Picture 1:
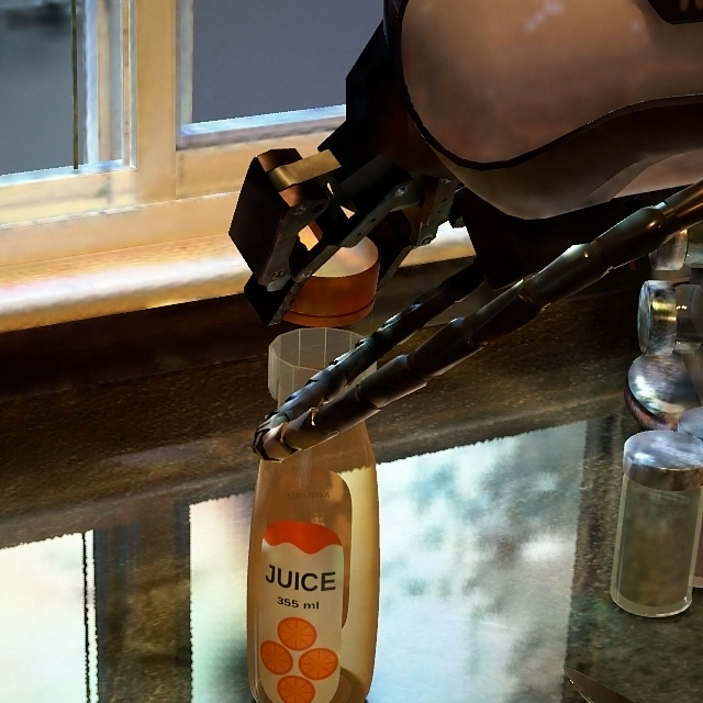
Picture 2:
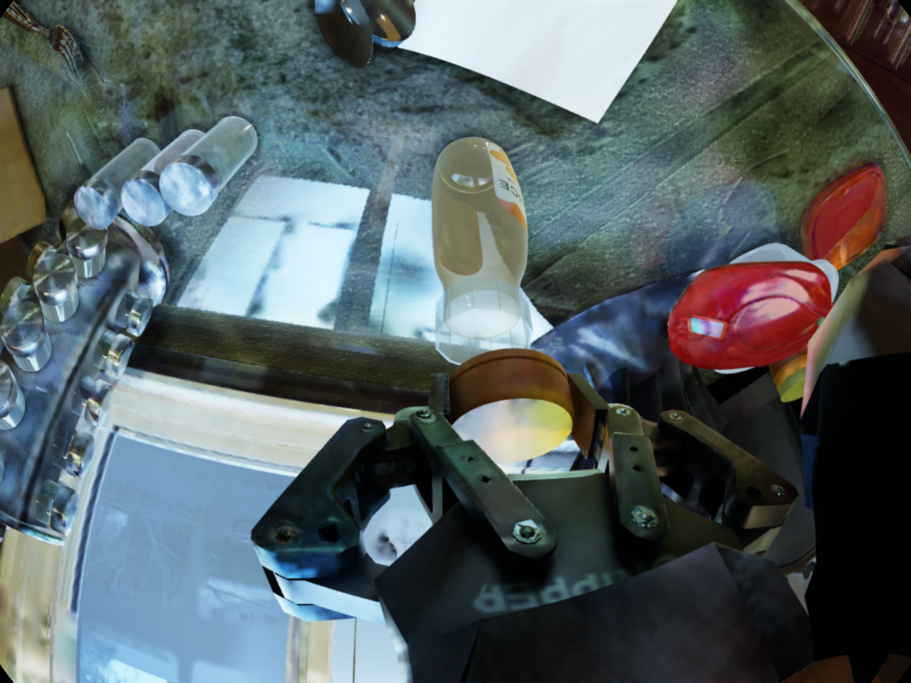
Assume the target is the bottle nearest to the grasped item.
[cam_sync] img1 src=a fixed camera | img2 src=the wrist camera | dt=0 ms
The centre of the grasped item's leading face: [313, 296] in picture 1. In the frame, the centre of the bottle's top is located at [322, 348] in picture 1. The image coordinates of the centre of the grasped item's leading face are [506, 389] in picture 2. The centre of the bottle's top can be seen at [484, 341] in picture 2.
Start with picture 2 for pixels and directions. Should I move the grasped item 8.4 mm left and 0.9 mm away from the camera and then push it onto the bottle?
Not yet. Swing the grasped item's rear end 8.9° away from the camera, pivoting on its leading end. Then make that move, and guide it straight on.
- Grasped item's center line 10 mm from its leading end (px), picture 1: [316, 276]
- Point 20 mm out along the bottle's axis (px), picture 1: [324, 307]
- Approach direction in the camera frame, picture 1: [-0.04, 0.91, 0.41]
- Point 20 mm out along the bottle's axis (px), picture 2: [486, 376]
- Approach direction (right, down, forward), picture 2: [-0.01, -0.80, 0.61]
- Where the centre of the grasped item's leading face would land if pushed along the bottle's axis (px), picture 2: [501, 338]
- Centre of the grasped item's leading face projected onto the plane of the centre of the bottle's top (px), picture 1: [312, 354]
